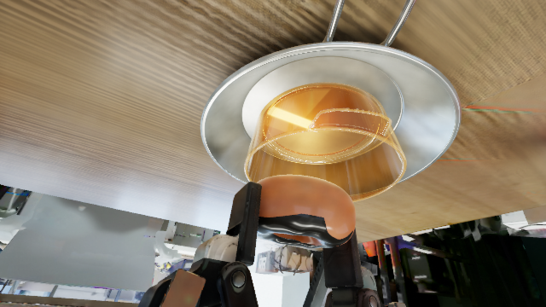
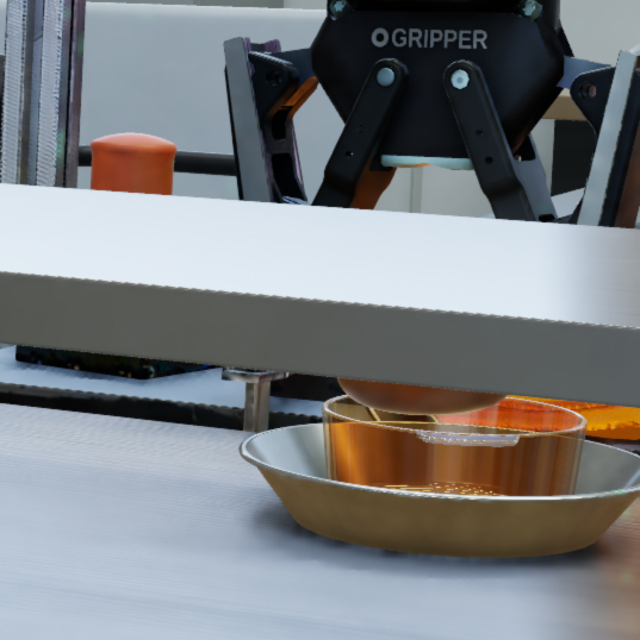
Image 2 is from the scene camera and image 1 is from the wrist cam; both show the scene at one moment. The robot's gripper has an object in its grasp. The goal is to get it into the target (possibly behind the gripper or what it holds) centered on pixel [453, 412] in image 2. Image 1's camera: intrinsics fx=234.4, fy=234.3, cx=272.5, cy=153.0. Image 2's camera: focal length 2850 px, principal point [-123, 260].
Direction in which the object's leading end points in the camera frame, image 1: [0.12, -0.89, 0.44]
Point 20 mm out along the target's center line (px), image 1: [322, 212]
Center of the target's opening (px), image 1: [320, 177]
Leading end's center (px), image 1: [299, 188]
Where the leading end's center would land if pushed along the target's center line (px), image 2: [423, 414]
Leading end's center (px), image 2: [423, 399]
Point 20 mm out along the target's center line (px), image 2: [456, 352]

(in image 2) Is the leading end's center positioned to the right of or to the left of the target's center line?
Left

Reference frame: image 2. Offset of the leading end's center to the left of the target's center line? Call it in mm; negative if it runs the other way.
9.8
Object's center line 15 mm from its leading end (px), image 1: [297, 215]

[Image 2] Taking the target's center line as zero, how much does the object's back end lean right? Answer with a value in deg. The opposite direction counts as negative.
-1.5
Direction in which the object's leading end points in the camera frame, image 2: [0.02, 0.97, 0.23]

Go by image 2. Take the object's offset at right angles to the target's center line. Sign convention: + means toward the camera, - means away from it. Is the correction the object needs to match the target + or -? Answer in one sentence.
The correction is -.

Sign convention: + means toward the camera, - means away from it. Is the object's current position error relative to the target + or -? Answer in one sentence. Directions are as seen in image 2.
The error is +.

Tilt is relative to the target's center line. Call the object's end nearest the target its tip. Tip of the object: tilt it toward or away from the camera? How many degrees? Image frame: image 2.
Toward, 7.4°
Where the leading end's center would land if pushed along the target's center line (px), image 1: [299, 180]

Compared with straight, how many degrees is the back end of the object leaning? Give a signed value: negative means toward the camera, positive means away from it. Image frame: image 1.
+6.3°
